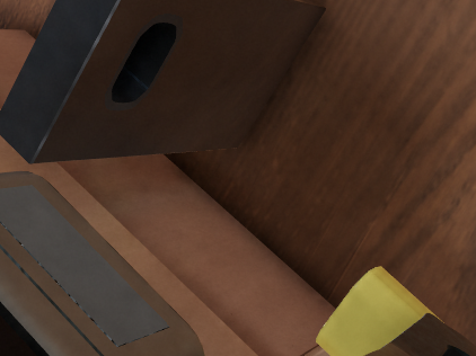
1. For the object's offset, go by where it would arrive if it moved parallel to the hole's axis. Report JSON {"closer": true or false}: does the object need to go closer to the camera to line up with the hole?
{"closer": false}

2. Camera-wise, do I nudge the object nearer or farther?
farther

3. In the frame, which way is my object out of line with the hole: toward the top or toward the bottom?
bottom
